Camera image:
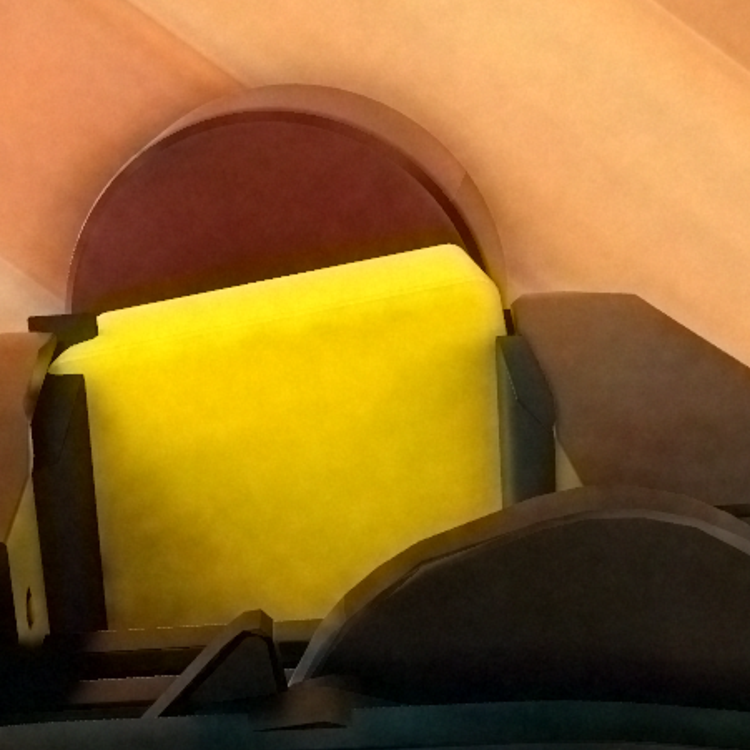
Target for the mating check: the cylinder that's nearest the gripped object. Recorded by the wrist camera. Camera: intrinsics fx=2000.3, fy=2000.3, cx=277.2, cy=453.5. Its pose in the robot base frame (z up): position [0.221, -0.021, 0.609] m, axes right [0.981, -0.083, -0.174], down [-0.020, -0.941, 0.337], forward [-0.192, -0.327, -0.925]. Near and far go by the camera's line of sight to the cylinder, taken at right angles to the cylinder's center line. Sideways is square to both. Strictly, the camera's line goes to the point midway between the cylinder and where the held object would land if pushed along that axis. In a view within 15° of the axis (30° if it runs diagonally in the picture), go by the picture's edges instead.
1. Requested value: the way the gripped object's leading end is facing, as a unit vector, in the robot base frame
[-0.17, -0.16, -0.97]
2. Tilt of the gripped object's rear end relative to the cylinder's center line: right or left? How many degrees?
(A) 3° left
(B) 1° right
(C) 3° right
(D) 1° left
C
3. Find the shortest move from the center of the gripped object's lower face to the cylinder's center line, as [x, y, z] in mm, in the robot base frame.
[-8.8, 0.9, 0.0]
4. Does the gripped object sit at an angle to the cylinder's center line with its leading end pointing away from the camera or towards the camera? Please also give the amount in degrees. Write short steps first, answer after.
If it were straight, the gripped object would be seen about 22° from end-on
It's seen about 10° from end-on
Its rear end leans 22 - 10 = 12° towards the camera, so its leading end points away from the camera
=> Away, 12°
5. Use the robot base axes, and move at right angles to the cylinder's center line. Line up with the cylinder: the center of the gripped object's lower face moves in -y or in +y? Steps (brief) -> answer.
Move right ≈ -8.0 mm, along [0.85, -0.53, 0.00]
Move away from the camera ≈ 3.9 mm, along [-0.53, -0.85, 0.00]
y: -8.0 × -0.53 + 3.9 × -0.85 = 0.9 mm
=> +y
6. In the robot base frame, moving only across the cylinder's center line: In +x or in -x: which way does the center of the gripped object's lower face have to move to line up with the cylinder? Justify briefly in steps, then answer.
Move right ≈ -8.0 mm, along [0.85, -0.53, 0.00]
Move away from the camera ≈ 3.9 mm, along [-0.53, -0.85, 0.00]
x: -8.0 × 0.85 + 3.9 × -0.53 = -8.9 mm
=> -x
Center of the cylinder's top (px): (274, 331)
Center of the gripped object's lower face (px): (311, 456)
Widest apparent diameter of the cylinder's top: 437 px
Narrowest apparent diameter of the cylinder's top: 411 px
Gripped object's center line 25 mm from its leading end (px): (310, 523)
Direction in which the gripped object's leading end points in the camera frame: [0.02, -0.18, 0.98]
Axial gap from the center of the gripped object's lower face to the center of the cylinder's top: 33.0 mm
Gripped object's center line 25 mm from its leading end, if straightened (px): (252, 581)
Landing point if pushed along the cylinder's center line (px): (367, 338)
